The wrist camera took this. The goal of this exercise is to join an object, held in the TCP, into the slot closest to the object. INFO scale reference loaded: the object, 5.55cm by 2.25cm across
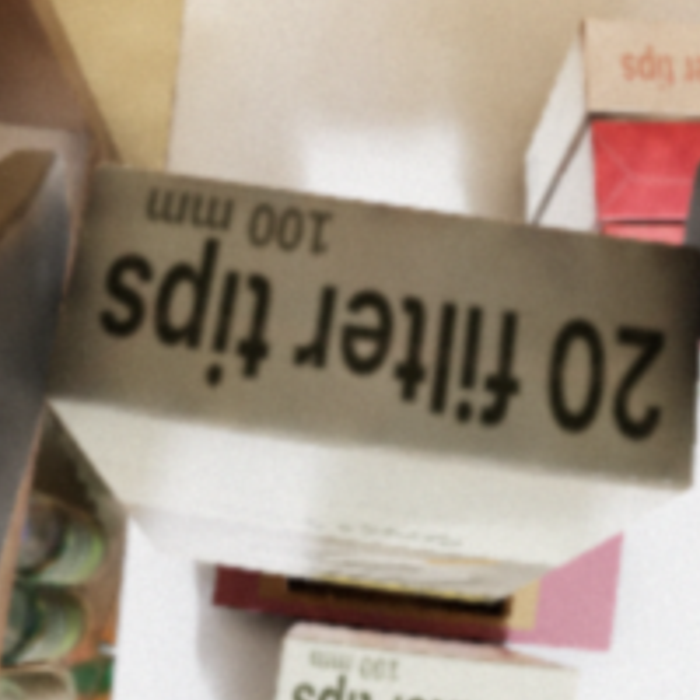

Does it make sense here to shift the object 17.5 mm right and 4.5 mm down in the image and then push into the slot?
No. Swing the object's tail end 2° left and 5° down in the image, pivoting on its leading end. Then make that move, and guide it straight in.
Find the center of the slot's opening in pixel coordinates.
(403, 557)
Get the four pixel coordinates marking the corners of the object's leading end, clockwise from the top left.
(179, 420), (512, 469), (496, 604), (153, 553)
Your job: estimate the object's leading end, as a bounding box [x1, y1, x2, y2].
[153, 420, 512, 604]
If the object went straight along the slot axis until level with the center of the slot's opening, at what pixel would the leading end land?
(333, 541)
